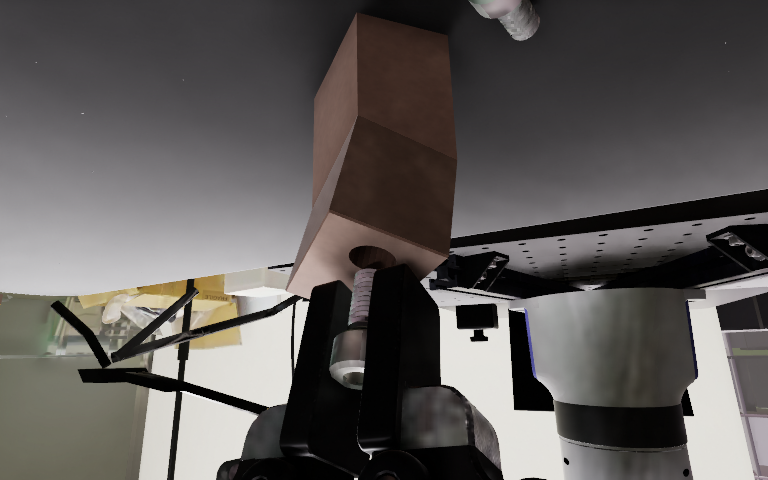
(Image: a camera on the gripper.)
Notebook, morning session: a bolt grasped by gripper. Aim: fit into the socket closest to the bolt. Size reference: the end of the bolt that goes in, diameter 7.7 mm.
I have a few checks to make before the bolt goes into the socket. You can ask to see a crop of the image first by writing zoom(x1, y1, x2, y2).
zoom(270, 170, 490, 390)
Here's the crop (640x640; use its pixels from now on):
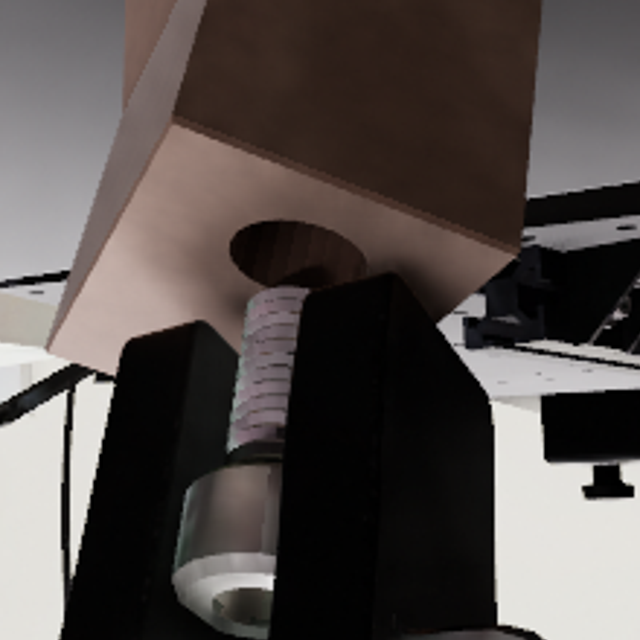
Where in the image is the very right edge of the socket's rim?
[368, 275]
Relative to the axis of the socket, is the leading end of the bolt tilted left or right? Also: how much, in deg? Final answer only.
4° left
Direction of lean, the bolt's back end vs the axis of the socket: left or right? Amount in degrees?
4° right
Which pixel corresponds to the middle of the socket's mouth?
[298, 260]
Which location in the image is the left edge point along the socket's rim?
[228, 246]
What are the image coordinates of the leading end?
[293, 315]
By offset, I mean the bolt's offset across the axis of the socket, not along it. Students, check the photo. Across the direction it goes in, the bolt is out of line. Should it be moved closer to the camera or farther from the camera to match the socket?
Closer
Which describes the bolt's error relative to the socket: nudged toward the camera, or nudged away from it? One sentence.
It's nudged away from the camera.
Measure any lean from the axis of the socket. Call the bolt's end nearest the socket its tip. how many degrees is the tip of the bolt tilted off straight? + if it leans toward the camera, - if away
-7°
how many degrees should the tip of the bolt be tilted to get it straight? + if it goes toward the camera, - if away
+7°
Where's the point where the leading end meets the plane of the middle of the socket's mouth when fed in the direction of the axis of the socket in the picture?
[295, 304]
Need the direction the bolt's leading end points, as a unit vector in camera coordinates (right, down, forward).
[0.07, -0.75, 0.66]
